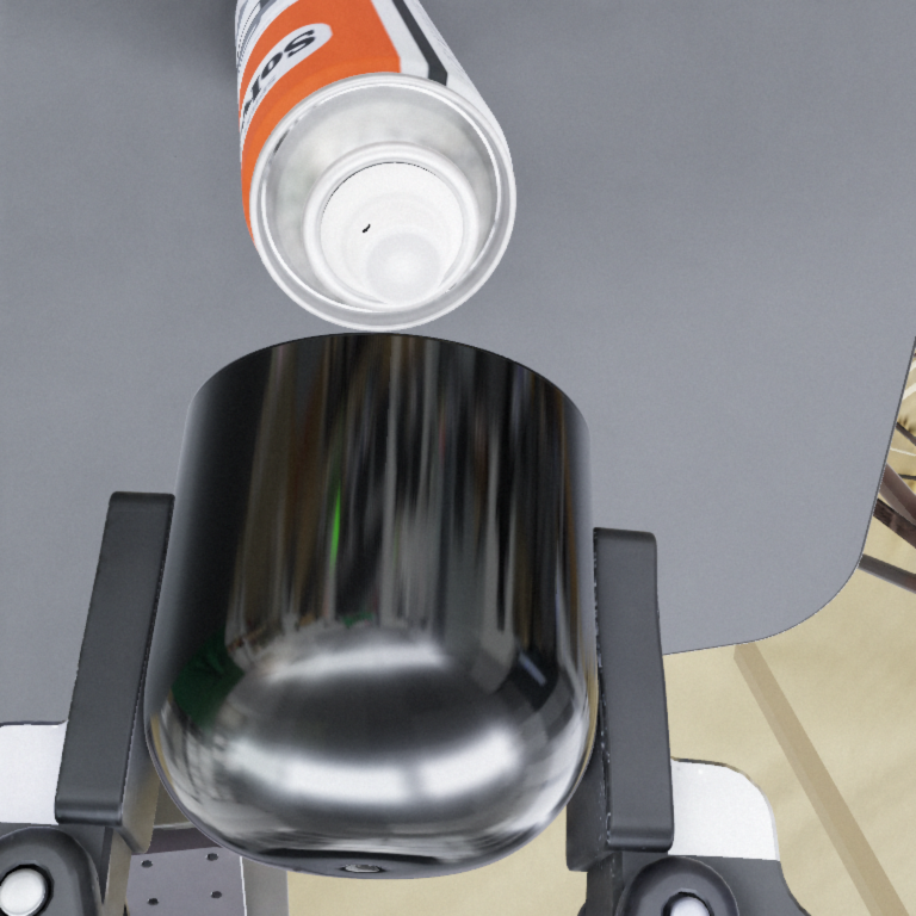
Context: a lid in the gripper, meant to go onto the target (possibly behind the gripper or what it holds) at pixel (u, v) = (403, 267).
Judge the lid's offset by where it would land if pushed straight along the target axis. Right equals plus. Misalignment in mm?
-9 mm
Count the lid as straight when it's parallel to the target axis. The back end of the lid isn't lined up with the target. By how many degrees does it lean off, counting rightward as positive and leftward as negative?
-16°
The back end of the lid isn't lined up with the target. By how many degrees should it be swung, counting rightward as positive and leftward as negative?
+16°
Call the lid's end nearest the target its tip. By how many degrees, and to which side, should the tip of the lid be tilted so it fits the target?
16° to the left
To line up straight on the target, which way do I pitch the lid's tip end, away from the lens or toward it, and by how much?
Away from the lens, 24°
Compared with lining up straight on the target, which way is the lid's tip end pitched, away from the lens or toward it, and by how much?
Toward the lens, 24°
